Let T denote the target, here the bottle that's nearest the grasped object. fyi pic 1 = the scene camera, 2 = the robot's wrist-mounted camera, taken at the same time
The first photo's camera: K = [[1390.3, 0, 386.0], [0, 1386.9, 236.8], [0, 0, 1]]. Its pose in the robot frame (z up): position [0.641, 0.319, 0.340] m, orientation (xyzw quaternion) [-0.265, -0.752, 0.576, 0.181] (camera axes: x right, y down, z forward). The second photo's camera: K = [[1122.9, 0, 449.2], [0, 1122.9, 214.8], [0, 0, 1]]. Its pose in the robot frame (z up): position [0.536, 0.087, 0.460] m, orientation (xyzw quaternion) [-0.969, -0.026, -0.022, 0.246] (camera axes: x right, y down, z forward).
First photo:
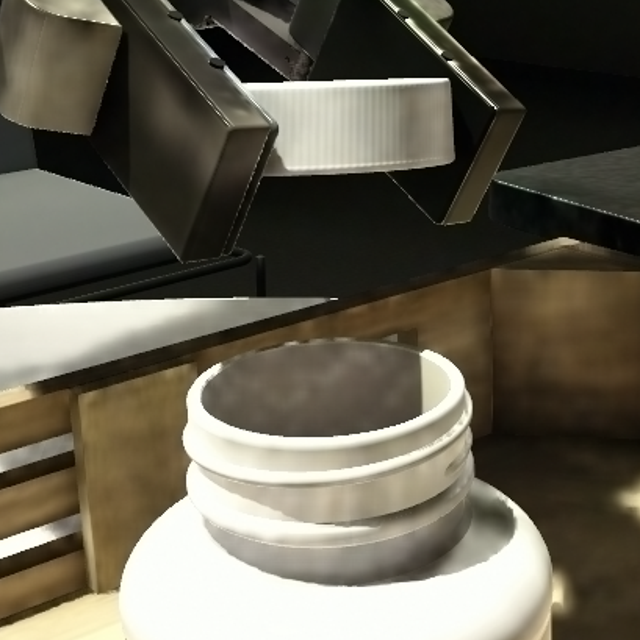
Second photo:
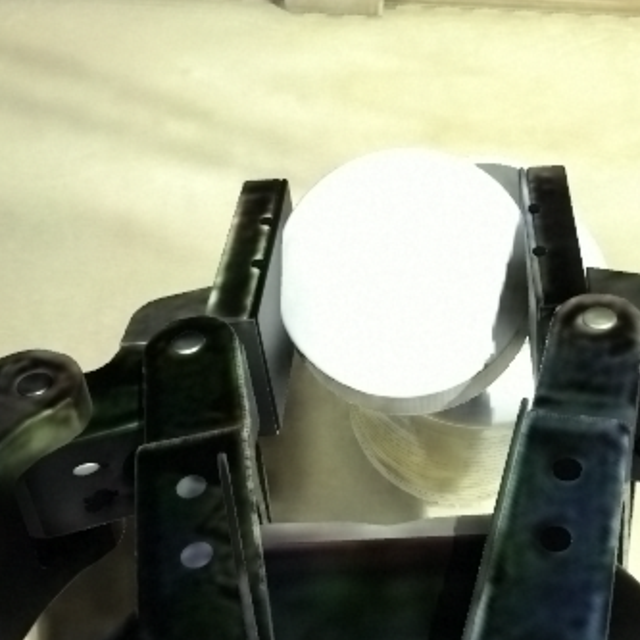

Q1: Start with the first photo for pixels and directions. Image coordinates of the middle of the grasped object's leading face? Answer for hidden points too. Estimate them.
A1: (311, 164)

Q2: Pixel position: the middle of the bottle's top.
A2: (326, 384)

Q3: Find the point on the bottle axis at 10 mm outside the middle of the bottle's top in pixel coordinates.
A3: (322, 308)

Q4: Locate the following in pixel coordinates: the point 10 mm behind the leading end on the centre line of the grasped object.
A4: (308, 92)

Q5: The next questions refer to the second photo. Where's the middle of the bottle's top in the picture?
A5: (491, 233)

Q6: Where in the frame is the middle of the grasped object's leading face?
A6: (409, 289)

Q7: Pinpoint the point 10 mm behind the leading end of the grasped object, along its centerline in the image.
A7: (404, 269)

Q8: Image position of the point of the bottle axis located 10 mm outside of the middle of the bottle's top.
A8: (496, 207)

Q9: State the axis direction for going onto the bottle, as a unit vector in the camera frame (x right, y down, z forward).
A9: [-0.06, 0.48, 0.88]

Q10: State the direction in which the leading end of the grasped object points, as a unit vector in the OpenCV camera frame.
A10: [0.05, 0.37, 0.93]

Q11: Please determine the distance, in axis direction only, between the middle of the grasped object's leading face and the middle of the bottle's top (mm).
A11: 22.2 mm

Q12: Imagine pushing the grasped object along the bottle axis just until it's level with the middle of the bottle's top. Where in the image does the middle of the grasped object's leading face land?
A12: (406, 342)

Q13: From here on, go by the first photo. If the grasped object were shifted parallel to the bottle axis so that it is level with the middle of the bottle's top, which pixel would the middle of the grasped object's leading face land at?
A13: (318, 315)

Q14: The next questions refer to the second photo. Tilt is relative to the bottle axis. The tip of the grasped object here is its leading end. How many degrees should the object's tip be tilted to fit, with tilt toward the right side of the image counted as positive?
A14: -5°

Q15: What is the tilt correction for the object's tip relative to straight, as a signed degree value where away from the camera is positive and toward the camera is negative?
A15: -7°

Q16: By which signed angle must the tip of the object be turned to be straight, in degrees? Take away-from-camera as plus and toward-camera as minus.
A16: -7°

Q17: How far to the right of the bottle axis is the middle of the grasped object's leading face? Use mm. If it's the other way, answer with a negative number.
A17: -12.6

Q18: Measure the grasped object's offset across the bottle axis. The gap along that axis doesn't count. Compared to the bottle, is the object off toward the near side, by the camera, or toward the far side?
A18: Toward the near side, 23.7 mm.

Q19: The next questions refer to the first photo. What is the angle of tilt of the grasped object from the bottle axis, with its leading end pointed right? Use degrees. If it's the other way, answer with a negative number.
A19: -1

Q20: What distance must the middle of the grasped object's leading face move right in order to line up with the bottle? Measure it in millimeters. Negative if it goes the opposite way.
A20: 0.6
